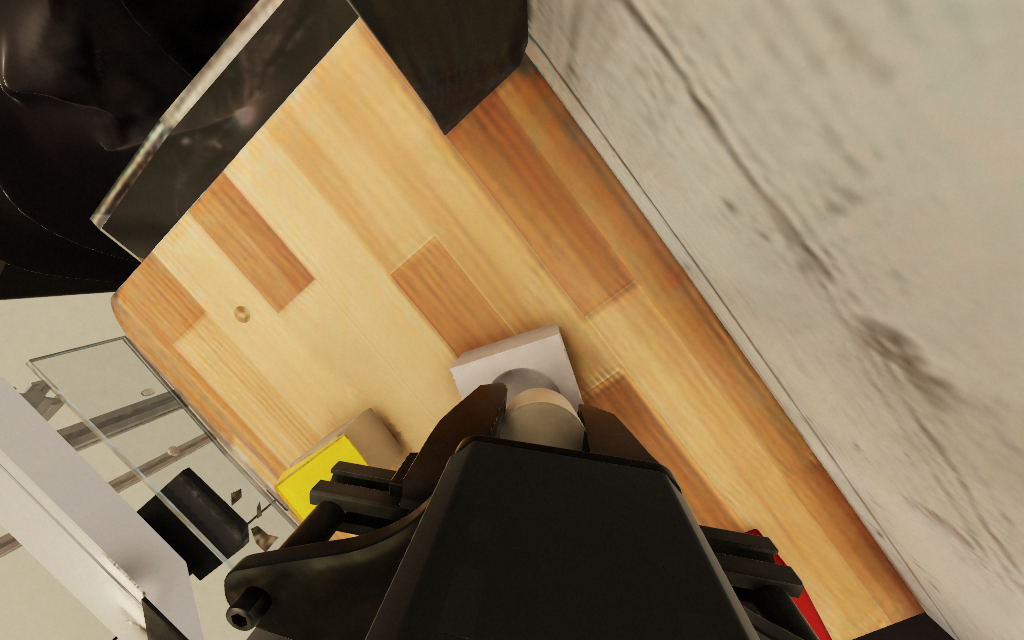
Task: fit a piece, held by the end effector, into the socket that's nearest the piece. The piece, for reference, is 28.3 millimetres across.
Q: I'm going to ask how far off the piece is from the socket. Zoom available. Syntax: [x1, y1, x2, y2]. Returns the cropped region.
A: [410, 310, 600, 500]
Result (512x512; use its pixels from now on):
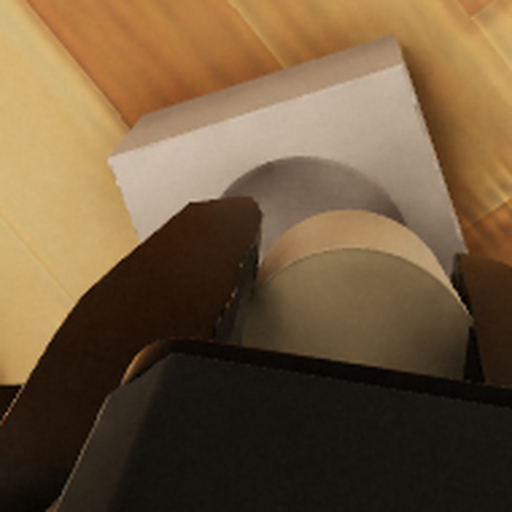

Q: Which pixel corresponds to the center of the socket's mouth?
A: x=306, y=256

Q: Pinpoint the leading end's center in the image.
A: x=350, y=311

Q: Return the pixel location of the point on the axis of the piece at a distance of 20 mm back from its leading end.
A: x=352, y=355

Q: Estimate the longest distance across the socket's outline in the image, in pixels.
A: 211 px

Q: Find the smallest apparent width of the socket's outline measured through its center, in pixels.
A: 194 px

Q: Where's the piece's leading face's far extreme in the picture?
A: x=344, y=414

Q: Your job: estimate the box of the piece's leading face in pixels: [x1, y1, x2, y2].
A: [250, 209, 452, 415]

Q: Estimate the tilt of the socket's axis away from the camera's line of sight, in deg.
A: 26.1°

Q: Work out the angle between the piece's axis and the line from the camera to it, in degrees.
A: 14.2°

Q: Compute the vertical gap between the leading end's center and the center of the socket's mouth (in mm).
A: 12.0 mm

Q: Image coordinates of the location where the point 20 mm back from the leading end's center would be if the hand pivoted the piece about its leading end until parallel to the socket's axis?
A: x=350, y=399

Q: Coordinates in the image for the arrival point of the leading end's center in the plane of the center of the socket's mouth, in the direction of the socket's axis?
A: x=350, y=271

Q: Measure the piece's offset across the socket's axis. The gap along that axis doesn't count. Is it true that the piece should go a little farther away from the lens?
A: No

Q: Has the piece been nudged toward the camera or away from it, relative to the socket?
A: Away from it

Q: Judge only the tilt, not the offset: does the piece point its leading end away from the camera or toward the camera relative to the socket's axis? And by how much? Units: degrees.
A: away, 15.1°

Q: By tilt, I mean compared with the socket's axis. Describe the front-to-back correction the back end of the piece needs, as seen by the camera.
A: Leaning away from the camera

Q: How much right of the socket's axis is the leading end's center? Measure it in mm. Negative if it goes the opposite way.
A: 6.9

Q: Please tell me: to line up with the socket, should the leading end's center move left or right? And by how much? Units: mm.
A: left, 6.9 mm
